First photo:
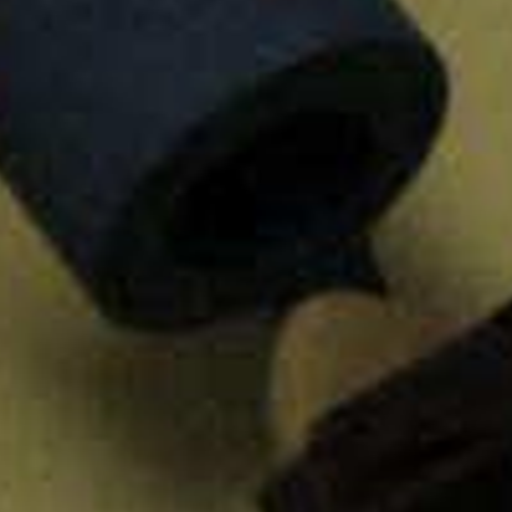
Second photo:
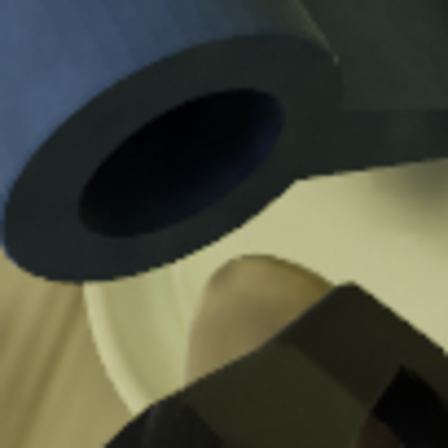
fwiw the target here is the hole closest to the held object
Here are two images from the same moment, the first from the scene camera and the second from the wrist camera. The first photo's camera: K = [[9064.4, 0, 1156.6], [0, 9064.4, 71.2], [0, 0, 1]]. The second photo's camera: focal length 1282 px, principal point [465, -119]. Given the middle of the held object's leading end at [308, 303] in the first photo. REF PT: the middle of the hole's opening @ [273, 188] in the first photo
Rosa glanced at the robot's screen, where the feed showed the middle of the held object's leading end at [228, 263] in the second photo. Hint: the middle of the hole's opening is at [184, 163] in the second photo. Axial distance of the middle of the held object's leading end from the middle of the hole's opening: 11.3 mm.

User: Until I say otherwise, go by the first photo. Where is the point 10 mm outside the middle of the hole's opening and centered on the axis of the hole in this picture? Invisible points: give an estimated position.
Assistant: [329, 261]
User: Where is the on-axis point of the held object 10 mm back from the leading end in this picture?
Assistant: [358, 382]
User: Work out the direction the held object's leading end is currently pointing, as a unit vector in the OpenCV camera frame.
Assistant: [-0.52, -0.76, 0.40]
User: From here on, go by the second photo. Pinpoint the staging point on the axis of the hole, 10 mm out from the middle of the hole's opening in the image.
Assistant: [222, 233]
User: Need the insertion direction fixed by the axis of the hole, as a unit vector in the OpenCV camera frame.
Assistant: [-0.53, -0.63, 0.56]
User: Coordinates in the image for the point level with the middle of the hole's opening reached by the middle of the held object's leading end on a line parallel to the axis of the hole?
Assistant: [186, 185]
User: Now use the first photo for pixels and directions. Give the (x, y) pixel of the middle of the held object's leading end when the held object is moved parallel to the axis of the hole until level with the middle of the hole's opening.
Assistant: [246, 220]
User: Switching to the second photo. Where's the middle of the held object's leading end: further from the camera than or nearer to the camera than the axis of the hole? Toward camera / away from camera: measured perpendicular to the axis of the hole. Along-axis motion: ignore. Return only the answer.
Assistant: further
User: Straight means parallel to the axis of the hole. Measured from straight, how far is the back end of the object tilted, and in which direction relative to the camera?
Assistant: 4°, away from the camera
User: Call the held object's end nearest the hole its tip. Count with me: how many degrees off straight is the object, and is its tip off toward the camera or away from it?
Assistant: 4 degrees, toward the camera.
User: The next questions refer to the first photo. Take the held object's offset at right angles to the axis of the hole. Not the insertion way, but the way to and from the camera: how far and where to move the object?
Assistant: 2 mm closer to the camera
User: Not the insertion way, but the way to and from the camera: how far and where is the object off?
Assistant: 2 mm too far from the camera
